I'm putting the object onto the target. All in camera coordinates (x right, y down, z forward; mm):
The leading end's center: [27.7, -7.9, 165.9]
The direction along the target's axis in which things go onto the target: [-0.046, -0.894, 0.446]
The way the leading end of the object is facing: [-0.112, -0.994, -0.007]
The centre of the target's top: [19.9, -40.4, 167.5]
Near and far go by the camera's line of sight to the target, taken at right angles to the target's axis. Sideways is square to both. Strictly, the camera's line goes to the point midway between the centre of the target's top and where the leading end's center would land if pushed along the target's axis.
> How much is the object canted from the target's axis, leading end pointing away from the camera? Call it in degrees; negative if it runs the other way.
-27
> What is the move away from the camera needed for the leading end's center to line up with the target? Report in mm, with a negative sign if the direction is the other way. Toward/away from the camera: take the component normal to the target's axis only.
-14
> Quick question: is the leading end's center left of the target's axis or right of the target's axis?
Right
